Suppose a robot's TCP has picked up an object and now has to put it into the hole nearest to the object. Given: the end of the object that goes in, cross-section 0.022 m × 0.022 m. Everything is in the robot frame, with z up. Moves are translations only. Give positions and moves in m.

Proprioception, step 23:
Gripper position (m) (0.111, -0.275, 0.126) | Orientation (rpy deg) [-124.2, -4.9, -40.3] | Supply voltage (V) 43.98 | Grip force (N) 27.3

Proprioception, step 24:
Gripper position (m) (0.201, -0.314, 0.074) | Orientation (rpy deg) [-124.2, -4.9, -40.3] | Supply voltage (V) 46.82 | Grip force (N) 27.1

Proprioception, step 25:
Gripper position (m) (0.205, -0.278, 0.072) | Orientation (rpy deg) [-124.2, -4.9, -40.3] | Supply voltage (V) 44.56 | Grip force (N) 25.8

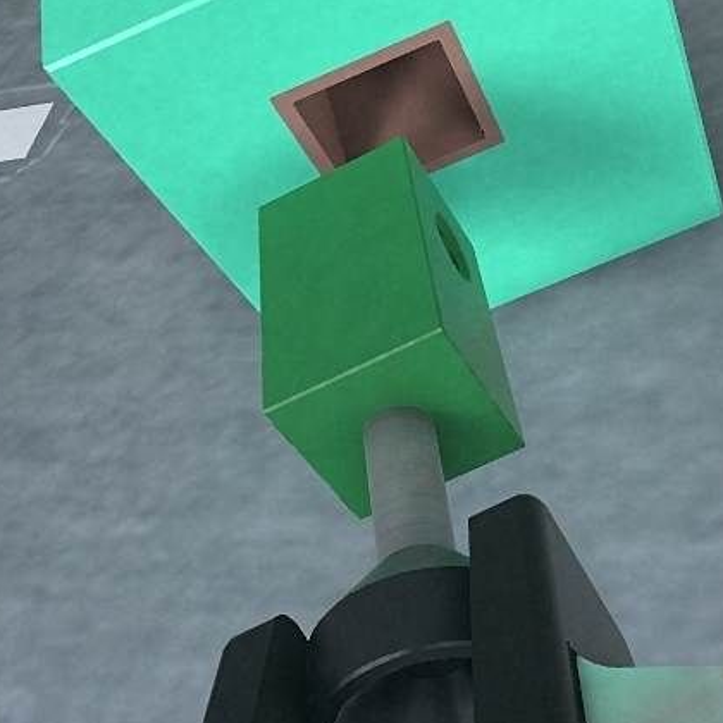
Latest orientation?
[-124.2, -4.9, -40.3]

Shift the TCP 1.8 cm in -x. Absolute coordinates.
(0.187, -0.278, 0.072)

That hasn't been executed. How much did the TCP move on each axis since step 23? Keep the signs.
(0.094, -0.003, -0.054)

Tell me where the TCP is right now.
(0.205, -0.278, 0.072)
